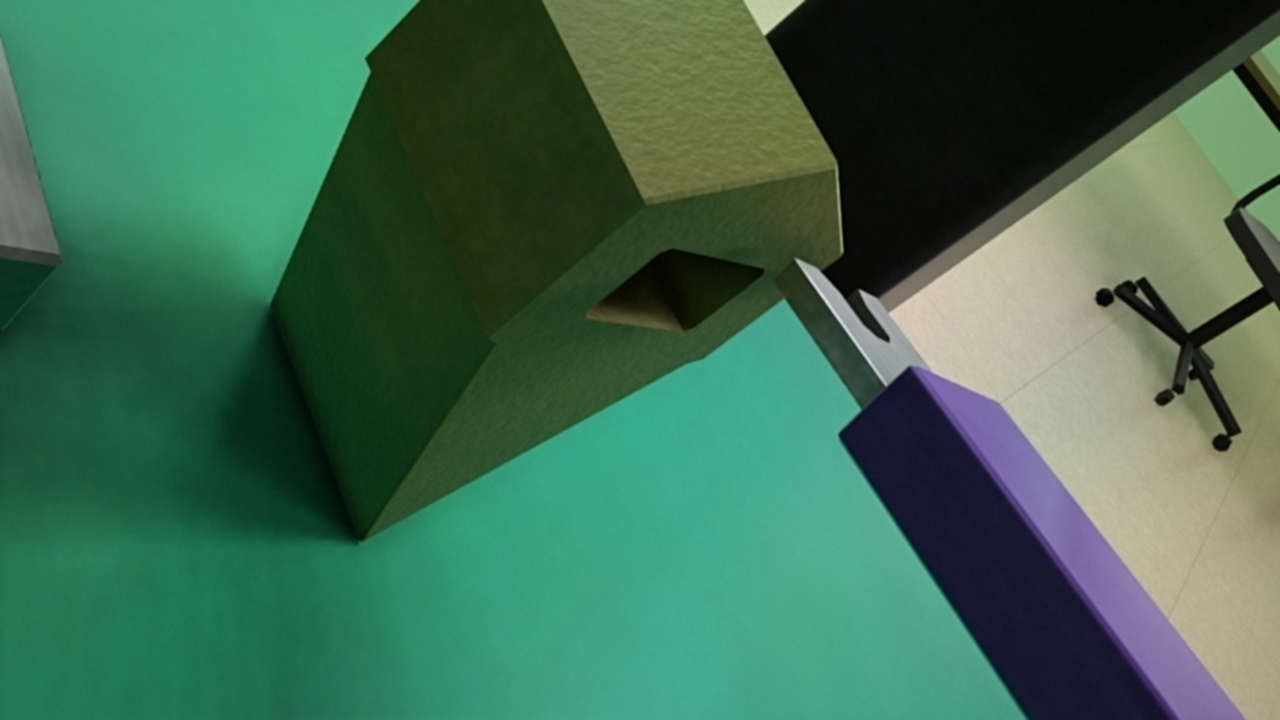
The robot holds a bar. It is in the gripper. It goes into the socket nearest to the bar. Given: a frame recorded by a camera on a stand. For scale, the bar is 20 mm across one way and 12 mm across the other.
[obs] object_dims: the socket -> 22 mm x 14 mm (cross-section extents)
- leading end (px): (825, 289)
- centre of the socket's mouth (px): (678, 293)
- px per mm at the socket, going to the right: 8.4
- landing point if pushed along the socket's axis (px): (804, 249)

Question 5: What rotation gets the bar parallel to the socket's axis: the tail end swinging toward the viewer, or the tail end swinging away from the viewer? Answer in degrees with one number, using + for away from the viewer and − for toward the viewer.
15

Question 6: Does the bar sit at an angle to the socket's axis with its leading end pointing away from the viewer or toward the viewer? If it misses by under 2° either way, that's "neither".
away

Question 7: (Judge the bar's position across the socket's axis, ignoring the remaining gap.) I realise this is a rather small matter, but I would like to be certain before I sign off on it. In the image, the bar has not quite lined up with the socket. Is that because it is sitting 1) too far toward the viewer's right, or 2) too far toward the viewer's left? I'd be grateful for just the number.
1

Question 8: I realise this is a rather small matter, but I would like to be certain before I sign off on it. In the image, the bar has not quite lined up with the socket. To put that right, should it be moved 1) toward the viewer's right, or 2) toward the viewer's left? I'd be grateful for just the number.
2

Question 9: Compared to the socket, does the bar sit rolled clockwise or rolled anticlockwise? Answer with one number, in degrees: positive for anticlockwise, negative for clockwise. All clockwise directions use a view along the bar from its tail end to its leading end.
-1

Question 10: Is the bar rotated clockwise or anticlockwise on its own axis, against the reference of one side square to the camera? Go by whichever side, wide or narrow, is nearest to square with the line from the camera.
anticlockwise

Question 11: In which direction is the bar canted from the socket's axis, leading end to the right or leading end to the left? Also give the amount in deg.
5° left

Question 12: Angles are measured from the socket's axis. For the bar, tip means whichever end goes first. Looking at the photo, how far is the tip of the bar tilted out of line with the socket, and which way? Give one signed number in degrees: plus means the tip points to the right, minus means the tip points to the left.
-5°

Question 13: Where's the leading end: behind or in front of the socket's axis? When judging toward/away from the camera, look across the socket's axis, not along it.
behind
